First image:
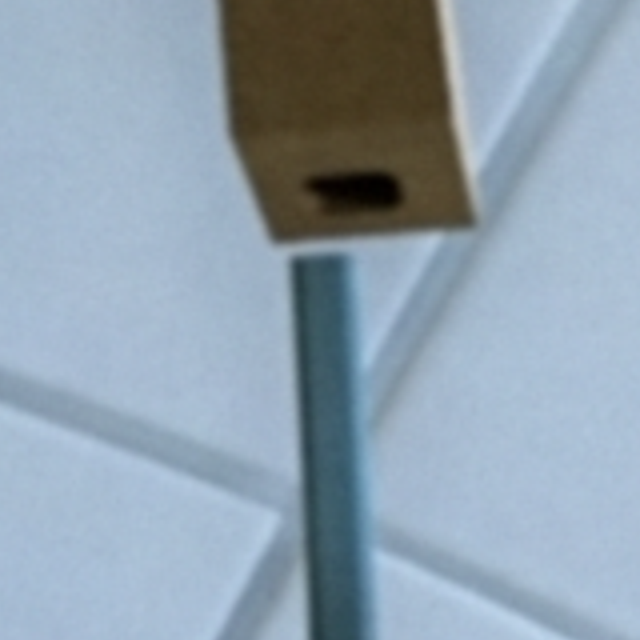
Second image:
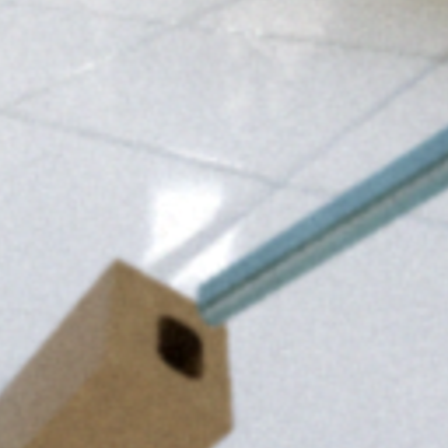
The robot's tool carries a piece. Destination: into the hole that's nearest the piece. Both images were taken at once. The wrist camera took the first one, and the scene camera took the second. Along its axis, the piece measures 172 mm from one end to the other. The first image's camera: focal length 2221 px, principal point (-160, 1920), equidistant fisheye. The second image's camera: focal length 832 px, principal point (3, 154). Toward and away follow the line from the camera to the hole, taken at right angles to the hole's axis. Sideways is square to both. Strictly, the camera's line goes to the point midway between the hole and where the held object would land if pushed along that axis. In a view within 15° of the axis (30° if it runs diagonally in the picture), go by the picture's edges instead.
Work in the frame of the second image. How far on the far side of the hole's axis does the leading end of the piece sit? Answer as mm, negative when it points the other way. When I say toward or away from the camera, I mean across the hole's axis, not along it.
-2.7
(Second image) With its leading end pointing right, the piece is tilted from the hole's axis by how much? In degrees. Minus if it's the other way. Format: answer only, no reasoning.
-12
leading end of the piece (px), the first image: (323, 260)
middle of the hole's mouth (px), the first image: (351, 193)
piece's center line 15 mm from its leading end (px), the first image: (335, 464)
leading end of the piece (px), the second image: (207, 305)
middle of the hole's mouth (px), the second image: (180, 346)
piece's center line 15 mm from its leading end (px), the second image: (352, 215)
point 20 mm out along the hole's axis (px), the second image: (322, 205)
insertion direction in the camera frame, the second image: [-0.47, 0.70, 0.53]
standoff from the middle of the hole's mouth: 7.0 mm
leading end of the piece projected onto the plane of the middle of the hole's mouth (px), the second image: (161, 351)
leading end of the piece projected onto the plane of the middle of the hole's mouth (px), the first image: (316, 179)
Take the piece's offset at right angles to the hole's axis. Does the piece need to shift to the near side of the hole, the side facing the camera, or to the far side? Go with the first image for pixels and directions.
far
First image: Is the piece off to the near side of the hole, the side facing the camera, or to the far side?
near
